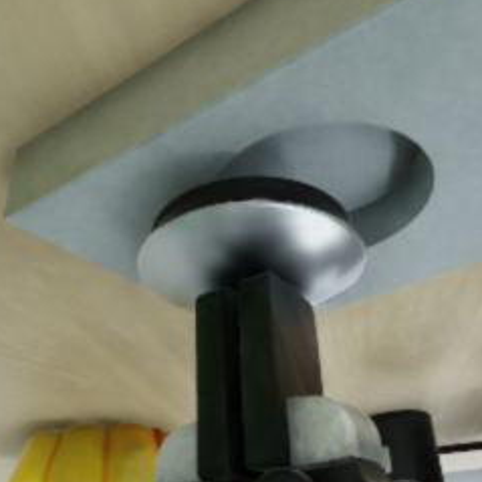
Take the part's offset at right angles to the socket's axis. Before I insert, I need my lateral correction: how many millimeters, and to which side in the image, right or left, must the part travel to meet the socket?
17 mm, right
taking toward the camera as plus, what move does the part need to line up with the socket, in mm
-2 mm
